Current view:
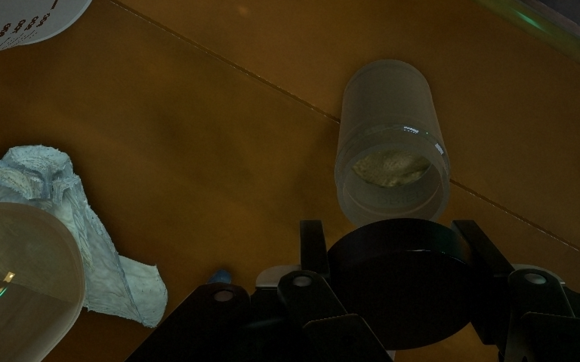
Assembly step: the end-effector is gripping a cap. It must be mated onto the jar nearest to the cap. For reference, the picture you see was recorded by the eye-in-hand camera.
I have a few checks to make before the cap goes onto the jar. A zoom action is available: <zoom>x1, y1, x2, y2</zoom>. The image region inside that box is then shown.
<zoom>220, 12, 570, 362</zoom>
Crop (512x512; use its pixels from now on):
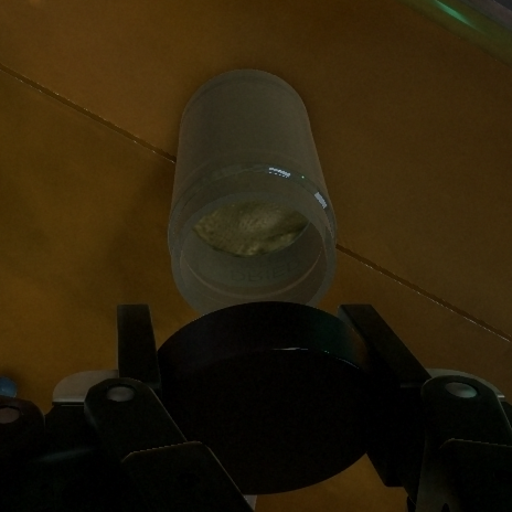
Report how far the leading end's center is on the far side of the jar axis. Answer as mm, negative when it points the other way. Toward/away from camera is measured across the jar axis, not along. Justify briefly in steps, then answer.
Leading end at [255, 380], jar at [252, 264]
Gap along the axis ≈ 36.7 mm
Pushed straight on, it lands at [249, 281]
Its miss has a component of 16.5 px to the far side
Scale that way ≈ 3.55 px/mm
Offset = 16.5 / 3.55 = 4.6 mm
Final answer: 4.6
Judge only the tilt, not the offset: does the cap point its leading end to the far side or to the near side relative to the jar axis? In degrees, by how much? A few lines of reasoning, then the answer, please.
If it were straight, the cap would be seen about 40° from end-on
It's seen about 50° from end-on
Its rear end leans 50 - 40 = 10° to the far side, so its leading end points to the near side
Final answer: near side, 10°
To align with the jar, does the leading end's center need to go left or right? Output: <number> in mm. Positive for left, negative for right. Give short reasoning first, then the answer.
Leading end at [255, 380], jar at [252, 264]
Gap along the axis ≈ 36.7 mm
Pushed straight on, it lands at [249, 281]
Its miss has a component of 4.1 px left
Scale that way ≈ 4.27 px/mm
Offset = 4.1 / 4.27 = 1.0 mm
Final answer: -1.0
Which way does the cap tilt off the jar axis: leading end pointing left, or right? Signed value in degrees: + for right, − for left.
-6
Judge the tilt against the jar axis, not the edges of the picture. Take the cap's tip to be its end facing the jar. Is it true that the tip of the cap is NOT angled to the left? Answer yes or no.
no
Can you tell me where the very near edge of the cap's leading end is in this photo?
[252, 301]
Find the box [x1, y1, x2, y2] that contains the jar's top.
[172, 192, 336, 329]
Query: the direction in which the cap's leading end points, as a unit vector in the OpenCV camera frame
[0.00, -0.63, 0.77]
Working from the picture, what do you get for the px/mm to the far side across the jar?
3.6
